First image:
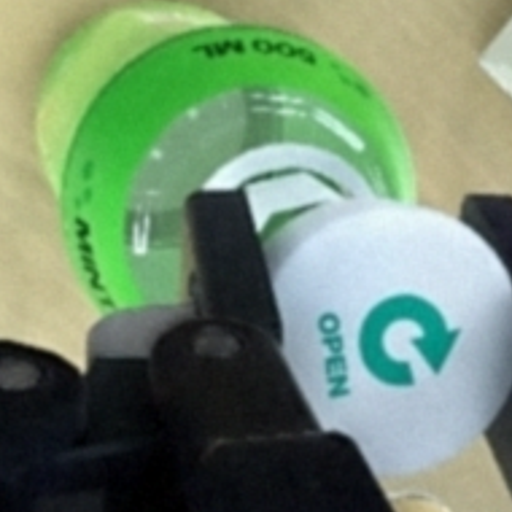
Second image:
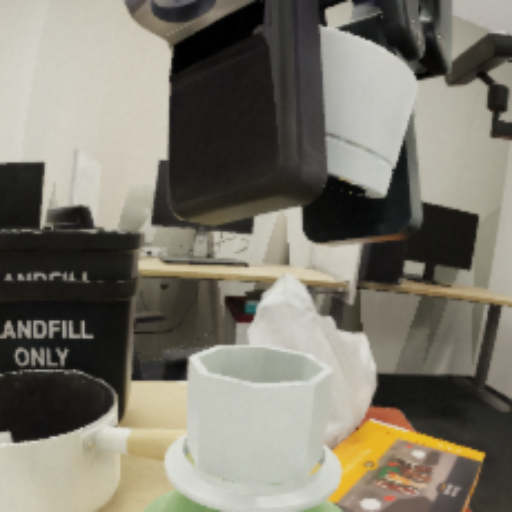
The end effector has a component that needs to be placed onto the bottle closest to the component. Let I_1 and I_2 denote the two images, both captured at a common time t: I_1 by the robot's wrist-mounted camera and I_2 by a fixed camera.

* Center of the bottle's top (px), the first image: x=313, y=274
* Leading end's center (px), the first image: x=356, y=321
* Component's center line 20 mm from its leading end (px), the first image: x=392, y=340
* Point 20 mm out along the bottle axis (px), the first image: x=347, y=308
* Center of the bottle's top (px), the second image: x=260, y=362
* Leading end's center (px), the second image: x=294, y=173
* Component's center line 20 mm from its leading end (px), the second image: x=330, y=62
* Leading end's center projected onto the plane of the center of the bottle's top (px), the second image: x=273, y=362
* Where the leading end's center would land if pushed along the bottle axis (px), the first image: x=300, y=265
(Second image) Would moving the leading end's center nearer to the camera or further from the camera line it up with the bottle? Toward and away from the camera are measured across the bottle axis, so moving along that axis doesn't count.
Nearer
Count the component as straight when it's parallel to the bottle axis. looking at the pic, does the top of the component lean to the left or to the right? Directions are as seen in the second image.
right
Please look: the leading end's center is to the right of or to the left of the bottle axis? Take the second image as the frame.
Right
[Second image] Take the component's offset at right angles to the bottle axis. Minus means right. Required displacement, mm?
2 mm
